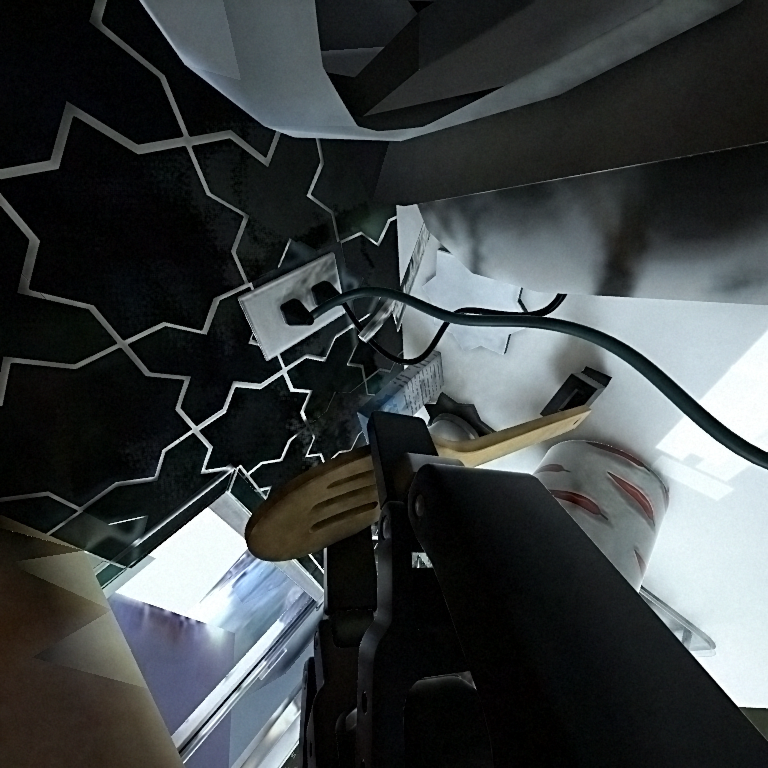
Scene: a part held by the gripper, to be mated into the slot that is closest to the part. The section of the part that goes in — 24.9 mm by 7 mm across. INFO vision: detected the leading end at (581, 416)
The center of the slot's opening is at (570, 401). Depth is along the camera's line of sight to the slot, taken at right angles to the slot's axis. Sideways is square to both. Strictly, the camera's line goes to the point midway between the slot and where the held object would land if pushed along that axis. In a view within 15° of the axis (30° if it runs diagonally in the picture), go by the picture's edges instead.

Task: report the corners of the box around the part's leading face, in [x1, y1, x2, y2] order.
[570, 406, 591, 426]
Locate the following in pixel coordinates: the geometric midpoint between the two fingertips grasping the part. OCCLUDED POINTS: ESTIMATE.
(367, 468)
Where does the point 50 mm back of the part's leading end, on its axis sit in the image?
(560, 424)
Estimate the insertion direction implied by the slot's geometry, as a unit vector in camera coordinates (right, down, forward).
[0.72, -0.04, 0.69]
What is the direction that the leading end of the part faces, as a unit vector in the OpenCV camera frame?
[0.76, -0.06, 0.65]
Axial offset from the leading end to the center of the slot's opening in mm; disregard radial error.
Hard to tell from this far: roughly 0 to 17 mm. A closer look would help.
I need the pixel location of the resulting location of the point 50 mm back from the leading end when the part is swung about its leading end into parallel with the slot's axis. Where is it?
(563, 423)
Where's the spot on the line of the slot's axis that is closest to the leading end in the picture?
(569, 401)
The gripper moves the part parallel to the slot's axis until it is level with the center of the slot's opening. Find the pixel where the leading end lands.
(582, 415)
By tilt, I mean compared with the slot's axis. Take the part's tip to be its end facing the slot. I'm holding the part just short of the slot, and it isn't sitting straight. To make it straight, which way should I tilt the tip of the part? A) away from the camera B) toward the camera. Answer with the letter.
A
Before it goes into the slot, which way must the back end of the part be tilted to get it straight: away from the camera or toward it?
The back end must be tilted 3° toward the camera.
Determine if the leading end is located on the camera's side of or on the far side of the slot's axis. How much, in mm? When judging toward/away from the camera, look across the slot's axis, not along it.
Camera's side, 3.7 mm
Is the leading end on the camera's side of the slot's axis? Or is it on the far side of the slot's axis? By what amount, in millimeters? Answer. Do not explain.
Camera's side, 3.7 mm
